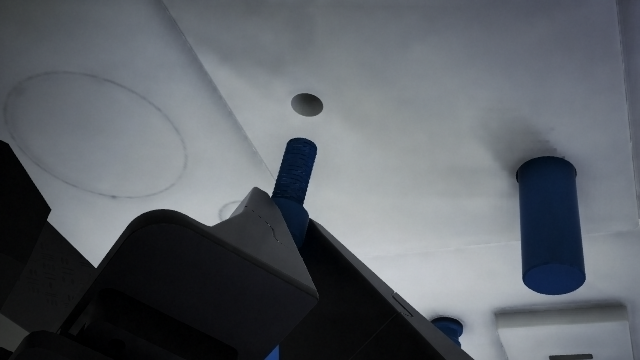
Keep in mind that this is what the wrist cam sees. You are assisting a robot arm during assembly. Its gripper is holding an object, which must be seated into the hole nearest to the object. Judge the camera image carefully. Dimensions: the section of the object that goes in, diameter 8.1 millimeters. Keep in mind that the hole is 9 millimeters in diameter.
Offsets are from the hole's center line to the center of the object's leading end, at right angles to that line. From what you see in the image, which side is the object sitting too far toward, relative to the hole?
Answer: The right
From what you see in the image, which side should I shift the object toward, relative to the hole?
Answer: The left
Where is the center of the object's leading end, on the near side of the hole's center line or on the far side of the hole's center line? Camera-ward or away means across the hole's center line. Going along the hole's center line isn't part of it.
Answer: Near side
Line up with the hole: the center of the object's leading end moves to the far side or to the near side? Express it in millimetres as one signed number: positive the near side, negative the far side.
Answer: -4.6
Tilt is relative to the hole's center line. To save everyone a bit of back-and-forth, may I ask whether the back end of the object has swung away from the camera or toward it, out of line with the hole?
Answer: Away
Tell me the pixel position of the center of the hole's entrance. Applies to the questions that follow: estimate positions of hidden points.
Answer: [306, 105]
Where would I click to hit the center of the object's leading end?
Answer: [302, 146]
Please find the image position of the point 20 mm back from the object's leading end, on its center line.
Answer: [284, 211]
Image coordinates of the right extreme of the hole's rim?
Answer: [322, 108]
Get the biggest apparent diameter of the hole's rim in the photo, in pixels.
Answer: 32 px
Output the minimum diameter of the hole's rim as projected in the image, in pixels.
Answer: 22 px
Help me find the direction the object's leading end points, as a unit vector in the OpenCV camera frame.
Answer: [0.20, -0.81, 0.55]
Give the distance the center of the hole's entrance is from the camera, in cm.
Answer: 21.2 cm
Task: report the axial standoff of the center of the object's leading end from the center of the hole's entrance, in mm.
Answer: 19.5 mm
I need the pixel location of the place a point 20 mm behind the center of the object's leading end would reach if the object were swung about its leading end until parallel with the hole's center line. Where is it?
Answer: [289, 207]
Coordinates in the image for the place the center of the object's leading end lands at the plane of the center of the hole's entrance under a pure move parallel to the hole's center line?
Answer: [312, 94]
